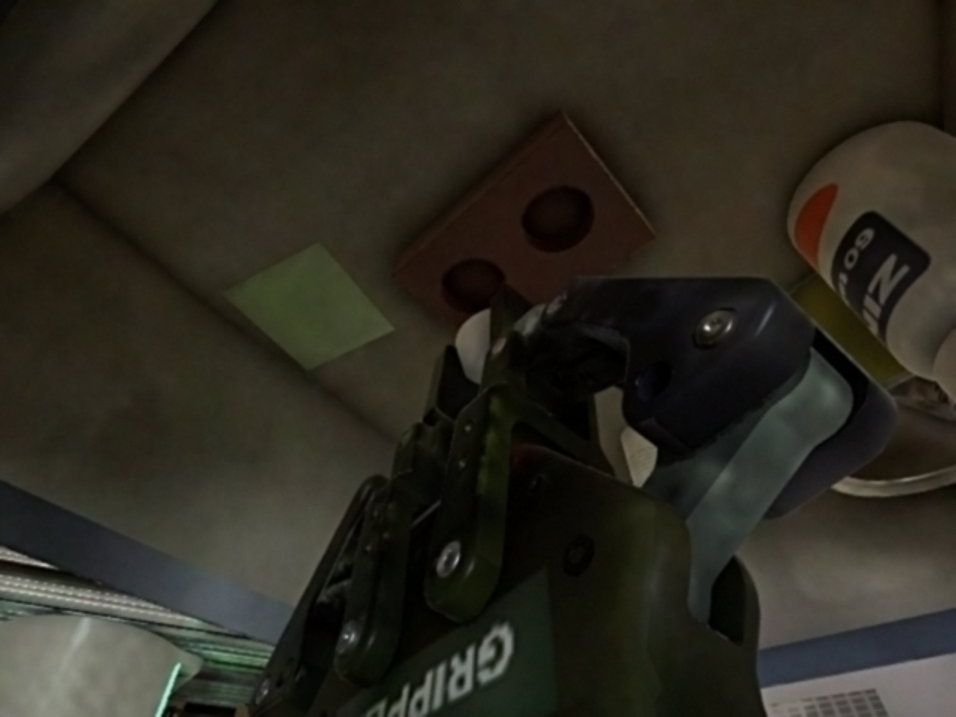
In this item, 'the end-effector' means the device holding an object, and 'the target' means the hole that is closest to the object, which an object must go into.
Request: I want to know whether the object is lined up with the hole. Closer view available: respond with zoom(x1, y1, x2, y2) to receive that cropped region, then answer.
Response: zoom(350, 150, 590, 390)
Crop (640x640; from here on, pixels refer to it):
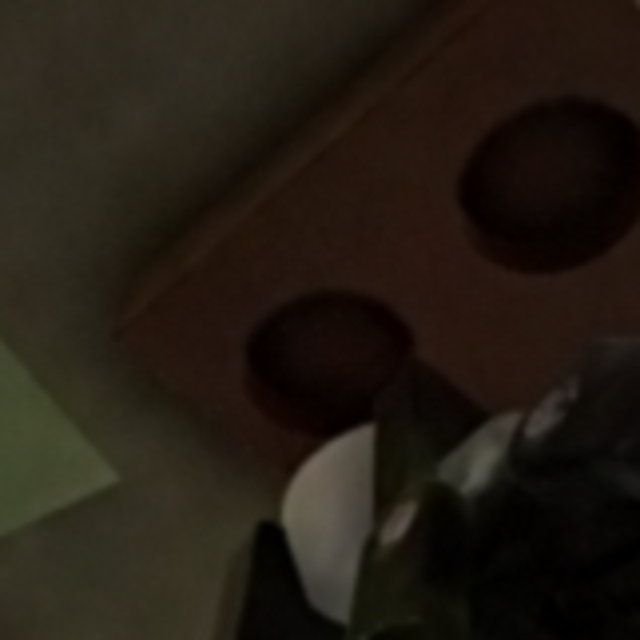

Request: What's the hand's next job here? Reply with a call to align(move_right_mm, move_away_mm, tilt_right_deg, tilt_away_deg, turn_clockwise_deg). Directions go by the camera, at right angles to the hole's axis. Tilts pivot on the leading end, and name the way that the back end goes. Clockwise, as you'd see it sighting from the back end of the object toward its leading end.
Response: align(-5.8, 5.6, -14, -6, 0)
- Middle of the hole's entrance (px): (328, 366)
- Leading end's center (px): (376, 491)
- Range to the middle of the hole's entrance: 20.2 cm
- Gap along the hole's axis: 36 mm
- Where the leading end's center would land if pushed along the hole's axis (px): (367, 332)
